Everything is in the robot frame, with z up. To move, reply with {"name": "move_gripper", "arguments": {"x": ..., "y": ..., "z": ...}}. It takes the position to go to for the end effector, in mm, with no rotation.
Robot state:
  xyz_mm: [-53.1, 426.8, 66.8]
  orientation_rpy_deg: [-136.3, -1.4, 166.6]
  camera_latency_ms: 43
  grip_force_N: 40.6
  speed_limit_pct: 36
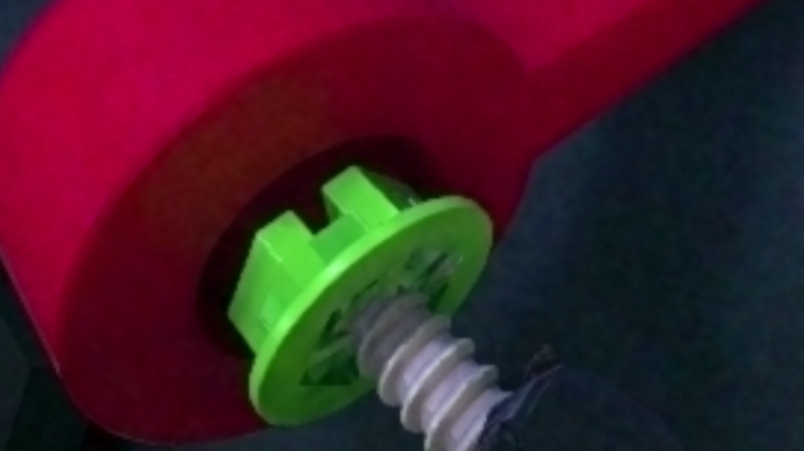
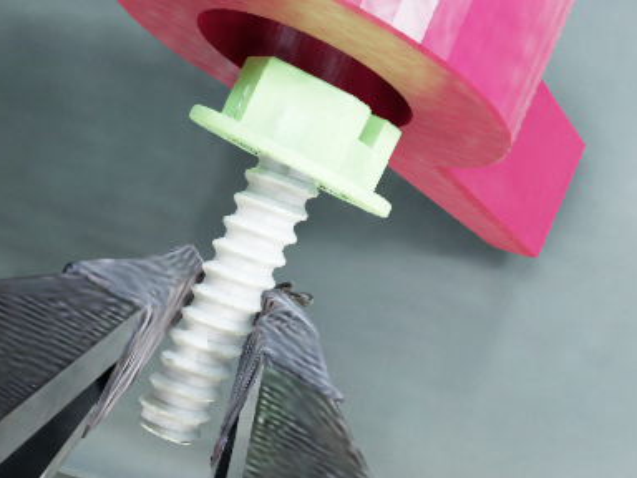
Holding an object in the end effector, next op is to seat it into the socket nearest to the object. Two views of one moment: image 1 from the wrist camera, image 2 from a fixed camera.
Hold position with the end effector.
{"name": "move_gripper", "arguments": {"x": -53.1, "y": 426.8, "z": 66.8}}
